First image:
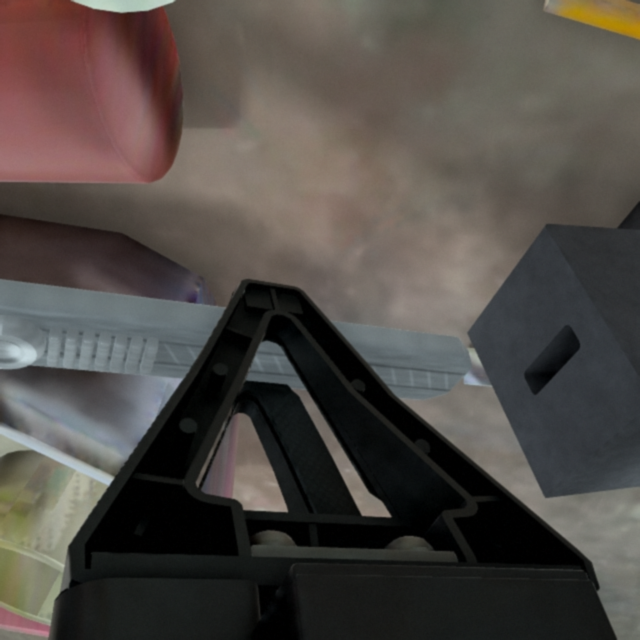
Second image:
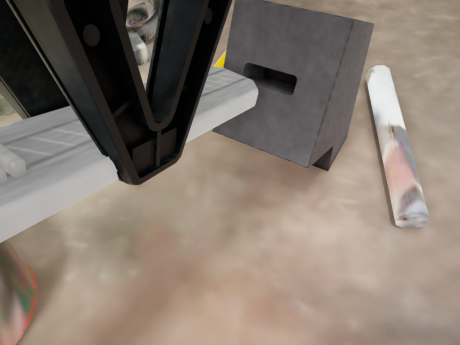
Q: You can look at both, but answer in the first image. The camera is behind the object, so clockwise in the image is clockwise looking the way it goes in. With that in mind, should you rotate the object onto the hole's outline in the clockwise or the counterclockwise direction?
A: Rotate it in the counterclockwise direction.
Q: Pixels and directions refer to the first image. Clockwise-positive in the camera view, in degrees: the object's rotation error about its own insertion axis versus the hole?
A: 5°
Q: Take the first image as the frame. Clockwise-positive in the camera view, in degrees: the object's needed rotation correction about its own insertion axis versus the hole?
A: -5°
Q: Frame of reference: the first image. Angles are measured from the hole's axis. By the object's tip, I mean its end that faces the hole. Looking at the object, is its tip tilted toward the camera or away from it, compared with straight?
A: toward
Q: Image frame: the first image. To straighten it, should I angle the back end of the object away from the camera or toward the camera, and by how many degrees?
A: Toward the camera, 3 degrees
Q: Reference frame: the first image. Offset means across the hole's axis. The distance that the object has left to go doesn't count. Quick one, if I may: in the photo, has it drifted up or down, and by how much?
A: Down, 2.0 mm
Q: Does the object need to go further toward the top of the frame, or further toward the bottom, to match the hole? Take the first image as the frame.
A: Further toward the top
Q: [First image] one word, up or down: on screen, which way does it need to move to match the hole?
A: up
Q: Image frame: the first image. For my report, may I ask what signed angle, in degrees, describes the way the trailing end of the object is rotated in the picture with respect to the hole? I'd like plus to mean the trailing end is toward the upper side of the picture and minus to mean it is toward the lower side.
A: +7°
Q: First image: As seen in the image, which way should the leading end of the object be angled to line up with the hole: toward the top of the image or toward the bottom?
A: top
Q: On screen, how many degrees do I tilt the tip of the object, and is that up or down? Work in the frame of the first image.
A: 7°, up
